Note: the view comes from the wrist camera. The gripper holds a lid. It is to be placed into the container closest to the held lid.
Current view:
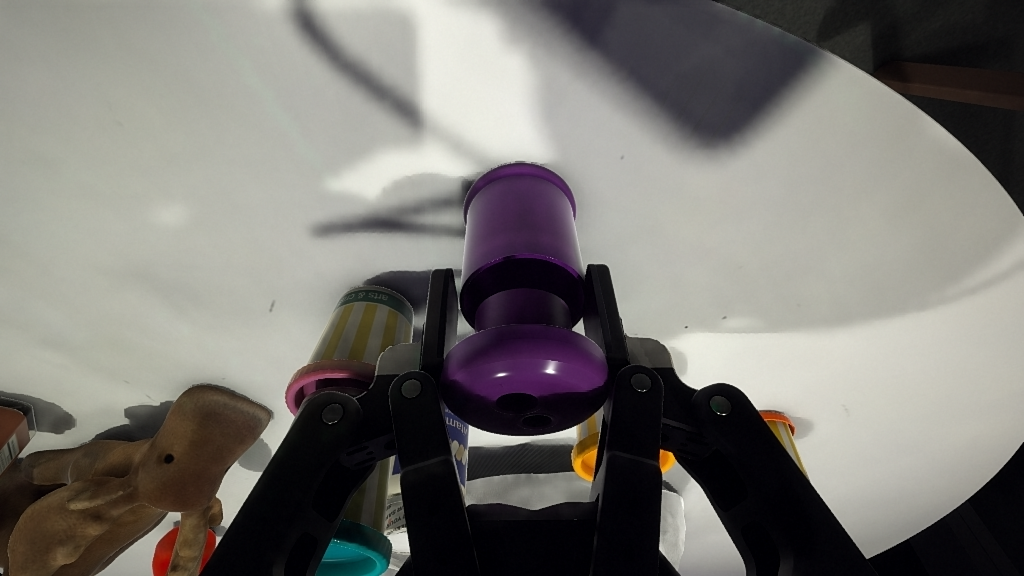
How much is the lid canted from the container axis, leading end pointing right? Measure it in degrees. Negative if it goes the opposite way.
1
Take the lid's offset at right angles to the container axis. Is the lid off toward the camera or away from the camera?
toward the camera
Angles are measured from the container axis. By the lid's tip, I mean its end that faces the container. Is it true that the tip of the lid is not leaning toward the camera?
No
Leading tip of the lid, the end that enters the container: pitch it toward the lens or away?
Away
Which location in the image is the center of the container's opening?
(523, 304)
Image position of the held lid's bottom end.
(522, 318)
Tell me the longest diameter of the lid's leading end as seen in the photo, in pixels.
95 px
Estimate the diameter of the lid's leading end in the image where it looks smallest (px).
56 px
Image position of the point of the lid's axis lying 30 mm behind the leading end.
(525, 411)
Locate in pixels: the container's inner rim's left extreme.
(464, 306)
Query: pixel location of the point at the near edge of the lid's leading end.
(521, 288)
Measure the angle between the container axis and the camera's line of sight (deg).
46°
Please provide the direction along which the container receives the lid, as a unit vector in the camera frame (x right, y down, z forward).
[-0.02, -0.69, 0.72]
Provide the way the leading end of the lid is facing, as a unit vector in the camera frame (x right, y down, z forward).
[-0.01, -0.77, 0.64]
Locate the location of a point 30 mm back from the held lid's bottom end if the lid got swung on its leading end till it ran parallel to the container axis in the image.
(526, 404)
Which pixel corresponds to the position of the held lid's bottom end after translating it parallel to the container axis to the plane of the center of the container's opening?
(521, 293)
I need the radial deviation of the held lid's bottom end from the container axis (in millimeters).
5.0 mm
